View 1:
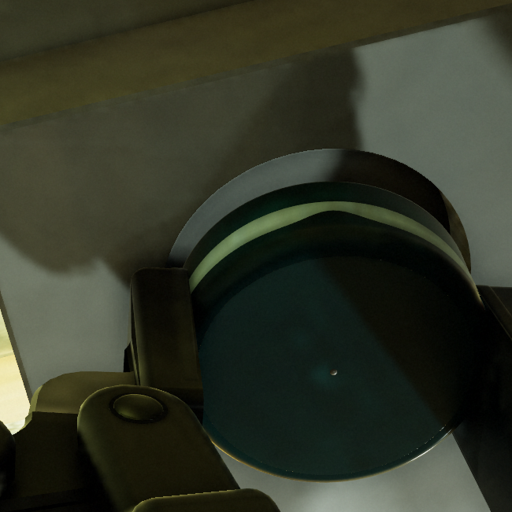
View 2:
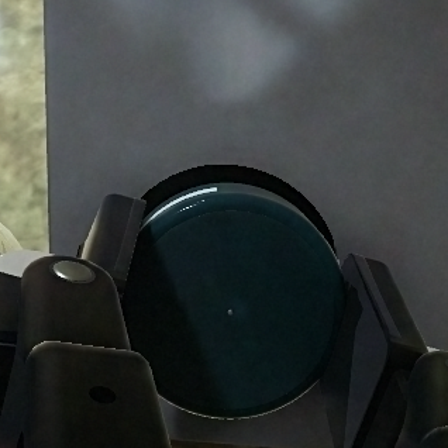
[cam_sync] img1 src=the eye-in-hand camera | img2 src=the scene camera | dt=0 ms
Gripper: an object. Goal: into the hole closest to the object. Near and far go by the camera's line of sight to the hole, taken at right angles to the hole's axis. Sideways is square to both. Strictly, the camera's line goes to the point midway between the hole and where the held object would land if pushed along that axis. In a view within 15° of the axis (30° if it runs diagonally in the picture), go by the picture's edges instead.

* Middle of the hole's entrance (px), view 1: (315, 291)
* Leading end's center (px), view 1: (319, 307)
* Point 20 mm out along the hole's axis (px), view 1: (351, 370)
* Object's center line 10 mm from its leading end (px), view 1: (328, 350)
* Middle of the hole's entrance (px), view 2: (223, 276)
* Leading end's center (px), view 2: (224, 288)
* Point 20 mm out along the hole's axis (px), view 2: (217, 312)
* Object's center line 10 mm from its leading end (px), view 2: (228, 304)
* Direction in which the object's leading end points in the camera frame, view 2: [0.04, -0.16, 0.99]
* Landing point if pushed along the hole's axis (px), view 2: (226, 280)
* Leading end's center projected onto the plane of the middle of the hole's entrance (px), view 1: (311, 289)

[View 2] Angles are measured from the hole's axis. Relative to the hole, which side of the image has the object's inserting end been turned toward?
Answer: Left

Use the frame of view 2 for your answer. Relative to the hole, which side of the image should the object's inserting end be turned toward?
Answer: Right

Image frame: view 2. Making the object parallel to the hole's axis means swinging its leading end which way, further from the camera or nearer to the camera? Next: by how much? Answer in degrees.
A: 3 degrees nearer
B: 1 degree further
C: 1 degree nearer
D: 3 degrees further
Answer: A

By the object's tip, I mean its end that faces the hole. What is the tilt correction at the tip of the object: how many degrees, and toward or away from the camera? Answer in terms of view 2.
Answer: 3° toward the camera

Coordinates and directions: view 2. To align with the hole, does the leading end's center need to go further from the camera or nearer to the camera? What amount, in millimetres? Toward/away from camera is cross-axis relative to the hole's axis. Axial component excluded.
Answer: Nearer, 0.5 mm

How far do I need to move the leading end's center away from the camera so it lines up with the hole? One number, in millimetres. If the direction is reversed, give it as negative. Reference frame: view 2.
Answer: -0.5

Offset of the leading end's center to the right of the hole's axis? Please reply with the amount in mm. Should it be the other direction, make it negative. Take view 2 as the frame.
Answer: +0.7
